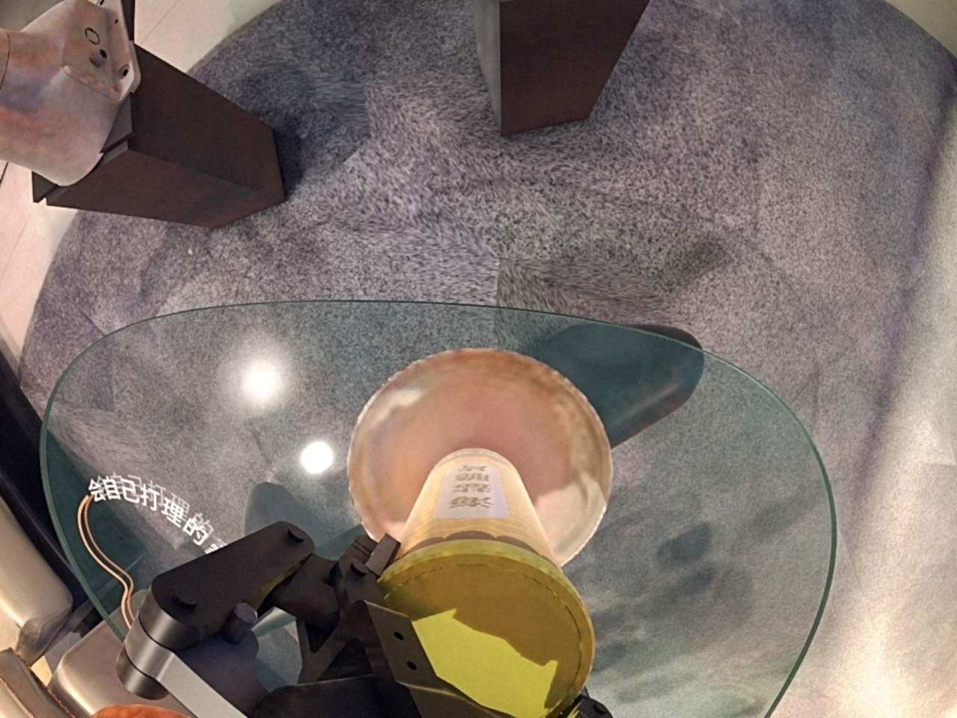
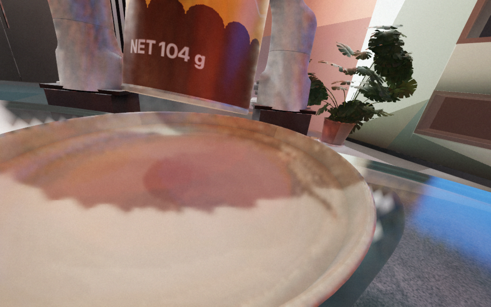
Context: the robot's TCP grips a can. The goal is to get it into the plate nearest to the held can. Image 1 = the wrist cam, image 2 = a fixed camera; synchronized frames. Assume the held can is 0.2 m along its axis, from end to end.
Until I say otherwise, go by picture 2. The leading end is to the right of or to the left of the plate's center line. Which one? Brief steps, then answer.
Leading end at [191, 103], plate at [194, 142]
Gap along the axis ≈ 23.5 mm
Pushed straight in, it lands at [191, 141]
Its miss has a component of 2.7 px left
Scale that way ≈ 1.64 px/mm
Offset = 2.7 / 1.64 = 1.6 mm
Answer: left
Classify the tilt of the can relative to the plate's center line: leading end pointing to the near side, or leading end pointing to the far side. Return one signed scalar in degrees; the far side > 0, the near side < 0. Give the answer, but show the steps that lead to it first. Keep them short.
If it were straight, the can would be seen about 82° from end-on
It's seen about 91° from end-on
Its back end leans 91 - 82 = 9° to the far side, so its leading end points to the near side
Answer: -9
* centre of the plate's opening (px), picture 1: [478, 482]
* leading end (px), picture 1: [473, 496]
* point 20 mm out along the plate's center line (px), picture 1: [476, 494]
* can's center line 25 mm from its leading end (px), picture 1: [473, 506]
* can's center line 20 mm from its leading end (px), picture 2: [195, 67]
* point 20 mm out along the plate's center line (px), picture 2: [194, 110]
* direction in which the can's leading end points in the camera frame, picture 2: [-0.19, 0.96, 0.20]
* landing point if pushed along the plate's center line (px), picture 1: [475, 482]
